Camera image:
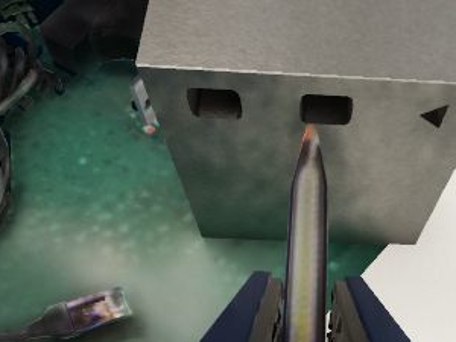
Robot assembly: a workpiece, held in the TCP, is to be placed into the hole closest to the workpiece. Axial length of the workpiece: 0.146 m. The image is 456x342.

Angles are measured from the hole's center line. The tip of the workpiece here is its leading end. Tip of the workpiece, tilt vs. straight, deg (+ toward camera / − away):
2°
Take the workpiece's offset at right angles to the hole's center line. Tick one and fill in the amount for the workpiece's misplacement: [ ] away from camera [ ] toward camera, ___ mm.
Toward camera, 6.2 mm
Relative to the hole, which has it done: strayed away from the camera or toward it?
toward
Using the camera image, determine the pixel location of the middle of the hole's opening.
[326, 110]
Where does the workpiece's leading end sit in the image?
[311, 126]
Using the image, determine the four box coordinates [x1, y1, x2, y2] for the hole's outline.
[299, 93, 354, 125]
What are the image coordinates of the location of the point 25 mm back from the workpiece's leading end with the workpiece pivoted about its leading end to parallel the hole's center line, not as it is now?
[309, 203]
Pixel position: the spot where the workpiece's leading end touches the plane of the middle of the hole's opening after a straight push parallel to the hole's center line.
[312, 91]
